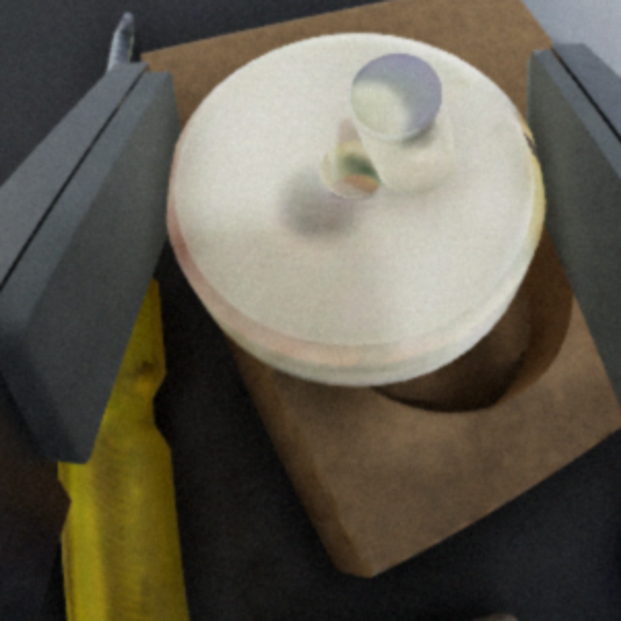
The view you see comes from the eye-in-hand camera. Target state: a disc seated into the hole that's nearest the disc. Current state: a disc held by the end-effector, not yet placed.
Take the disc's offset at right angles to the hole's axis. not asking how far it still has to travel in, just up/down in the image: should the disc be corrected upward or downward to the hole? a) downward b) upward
b

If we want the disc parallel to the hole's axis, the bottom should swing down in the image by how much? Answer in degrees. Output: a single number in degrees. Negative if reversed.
0

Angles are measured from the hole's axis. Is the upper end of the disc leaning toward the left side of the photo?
Yes

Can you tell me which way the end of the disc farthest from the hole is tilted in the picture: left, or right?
Left

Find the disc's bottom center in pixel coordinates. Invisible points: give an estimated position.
(356, 221)

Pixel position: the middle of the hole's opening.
(443, 270)

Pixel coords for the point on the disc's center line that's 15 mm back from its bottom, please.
(352, 154)

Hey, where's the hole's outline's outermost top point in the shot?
(437, 149)

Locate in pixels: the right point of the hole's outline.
(571, 278)

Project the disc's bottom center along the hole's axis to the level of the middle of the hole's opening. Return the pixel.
(331, 272)

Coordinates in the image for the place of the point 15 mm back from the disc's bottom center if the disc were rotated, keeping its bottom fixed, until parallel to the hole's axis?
(388, 156)

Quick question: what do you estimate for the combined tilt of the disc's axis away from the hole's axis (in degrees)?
14
